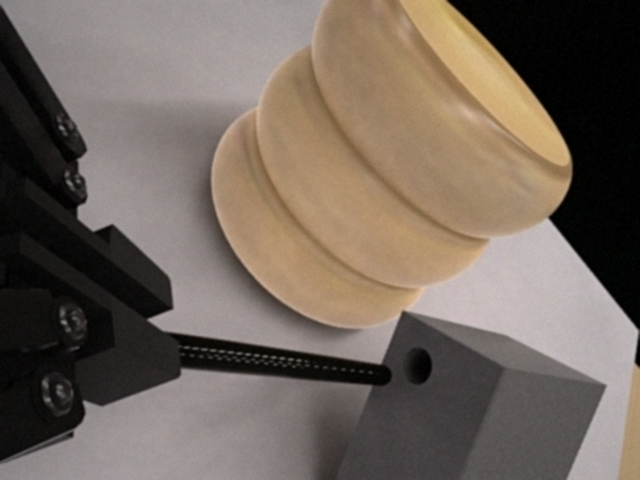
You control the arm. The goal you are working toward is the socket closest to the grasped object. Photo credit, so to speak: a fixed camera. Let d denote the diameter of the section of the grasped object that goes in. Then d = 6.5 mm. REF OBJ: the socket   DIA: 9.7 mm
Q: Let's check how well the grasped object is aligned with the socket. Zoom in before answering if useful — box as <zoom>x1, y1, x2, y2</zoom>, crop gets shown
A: <zoom>310, 300, 460, 450</zoom>
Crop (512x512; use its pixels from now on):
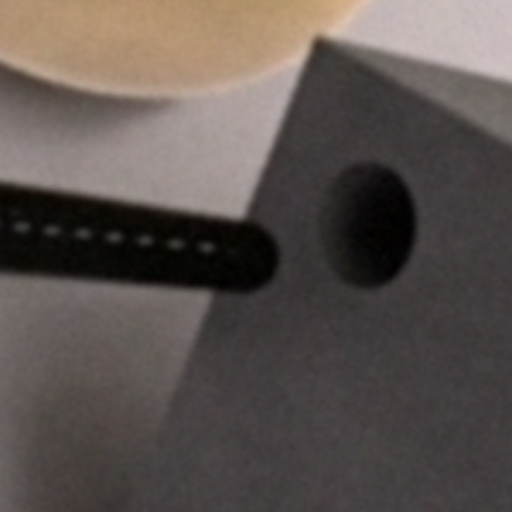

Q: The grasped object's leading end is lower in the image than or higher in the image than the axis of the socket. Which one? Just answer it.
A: lower

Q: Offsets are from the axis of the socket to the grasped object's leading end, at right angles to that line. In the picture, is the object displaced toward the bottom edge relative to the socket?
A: Yes

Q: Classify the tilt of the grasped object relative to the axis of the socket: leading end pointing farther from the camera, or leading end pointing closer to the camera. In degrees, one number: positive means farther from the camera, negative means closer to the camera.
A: +0.7

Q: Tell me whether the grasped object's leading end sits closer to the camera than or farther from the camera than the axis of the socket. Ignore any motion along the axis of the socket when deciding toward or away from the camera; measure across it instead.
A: farther

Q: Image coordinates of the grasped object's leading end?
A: (267, 259)

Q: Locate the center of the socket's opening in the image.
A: (366, 224)

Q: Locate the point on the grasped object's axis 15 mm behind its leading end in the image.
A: (129, 243)

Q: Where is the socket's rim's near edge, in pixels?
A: (416, 231)

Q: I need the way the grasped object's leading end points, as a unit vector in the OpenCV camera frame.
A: [0.75, 0.24, 0.61]

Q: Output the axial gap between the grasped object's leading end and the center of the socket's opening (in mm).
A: 4

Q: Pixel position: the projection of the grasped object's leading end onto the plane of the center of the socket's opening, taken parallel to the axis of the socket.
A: (300, 263)
